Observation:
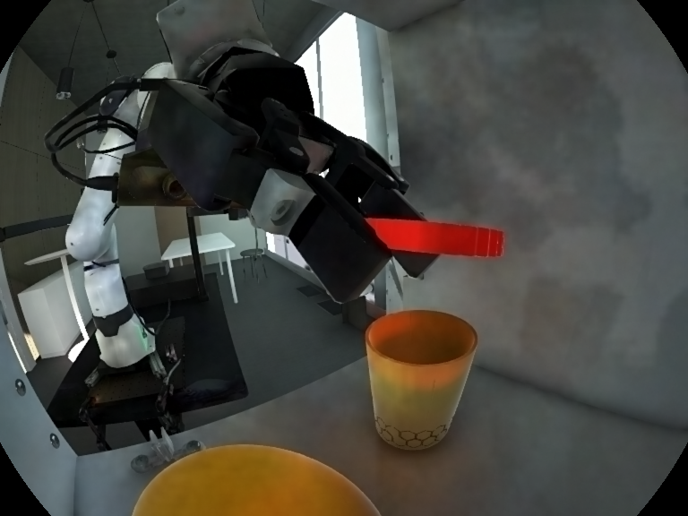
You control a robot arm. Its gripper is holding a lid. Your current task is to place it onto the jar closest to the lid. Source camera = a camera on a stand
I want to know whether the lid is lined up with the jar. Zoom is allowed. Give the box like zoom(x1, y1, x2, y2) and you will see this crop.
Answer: zoom(240, 170, 550, 480)
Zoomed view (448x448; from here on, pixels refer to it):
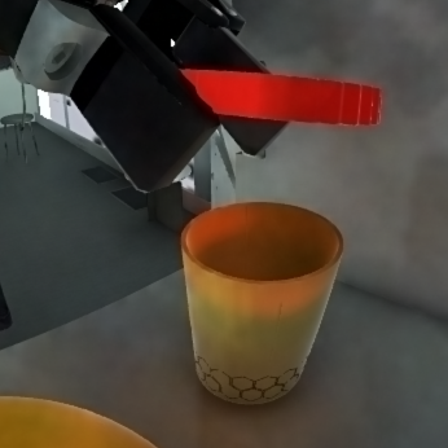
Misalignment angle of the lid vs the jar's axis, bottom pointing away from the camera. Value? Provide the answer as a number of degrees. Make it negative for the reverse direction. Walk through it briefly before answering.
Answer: If it were straight, the lid would be seen about 79° from end-on
It's seen about 87° from end-on
Its tail end leans 87 - 79 = 8° further from the camera, so its bottom points nearer to the camera
So: -8
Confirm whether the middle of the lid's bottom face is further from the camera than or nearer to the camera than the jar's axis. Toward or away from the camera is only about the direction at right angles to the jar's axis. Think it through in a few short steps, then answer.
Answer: Bottom at (271, 111), jar at (262, 235)
Gap along the axis ≈ 35.3 mm
Pushed straight on, it lands at (265, 245)
Its miss has a component of 9.9 px nearer to the camera
Scale that way ≈ 1.86 px/mm
Offset = 9.9 / 1.86 = 5.3 mm
So: nearer
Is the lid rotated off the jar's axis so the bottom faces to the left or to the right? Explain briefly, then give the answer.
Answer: Bottom at (271, 111)
10 mm back along its center line: (274, 68)
If it were straight, that would be at (271, 68)
The difference has a component of 3.5 px to the right
At about 4.31 px/mm, that's 3.5 / 4.31 = 0.8 mm
Its tail end leans asin(0.8 / 10) = 5° that way, so its bottom points to the left
So: left
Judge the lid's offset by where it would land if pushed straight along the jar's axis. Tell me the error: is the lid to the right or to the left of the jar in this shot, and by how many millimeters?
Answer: To the right, 1.0 millimeters
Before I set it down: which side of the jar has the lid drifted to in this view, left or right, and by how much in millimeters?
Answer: Right, 1.0 millimeters
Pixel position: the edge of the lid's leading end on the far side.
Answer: (270, 106)
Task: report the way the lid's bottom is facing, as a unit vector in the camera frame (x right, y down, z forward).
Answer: [-0.06, 0.99, 0.12]
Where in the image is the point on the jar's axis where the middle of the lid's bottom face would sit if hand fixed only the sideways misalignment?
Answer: (267, 107)
